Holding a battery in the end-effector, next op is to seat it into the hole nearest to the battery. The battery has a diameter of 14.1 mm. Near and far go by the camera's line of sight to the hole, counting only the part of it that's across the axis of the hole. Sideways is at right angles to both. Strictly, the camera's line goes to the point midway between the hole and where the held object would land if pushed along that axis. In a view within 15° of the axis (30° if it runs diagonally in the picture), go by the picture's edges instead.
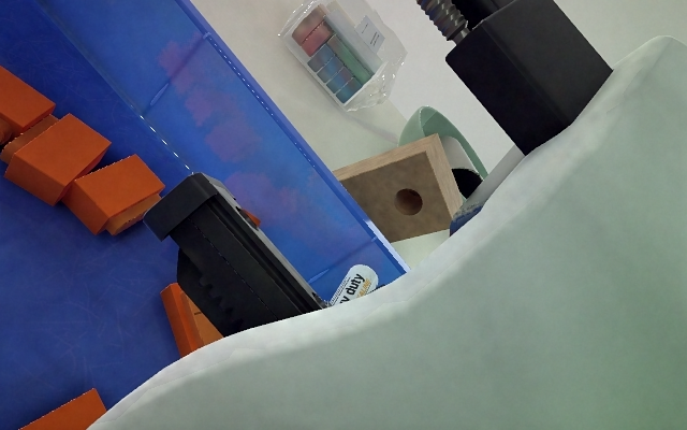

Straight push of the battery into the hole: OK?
No. Swing the battery's rear end 3 deg closer to the camera, pivoting on its leading end. Shift the battery 8 mm closer to the camera. Then slide it straight in.
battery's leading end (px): (363, 276)
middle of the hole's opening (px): (408, 202)
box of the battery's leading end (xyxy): [349, 263, 378, 289]
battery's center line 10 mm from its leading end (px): (356, 290)
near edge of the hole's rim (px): (414, 190)
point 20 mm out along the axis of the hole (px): (399, 216)
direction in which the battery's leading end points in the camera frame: [0.37, -0.47, 0.80]
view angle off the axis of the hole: 26 deg
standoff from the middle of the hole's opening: 70 mm
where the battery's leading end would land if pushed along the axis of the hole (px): (401, 212)
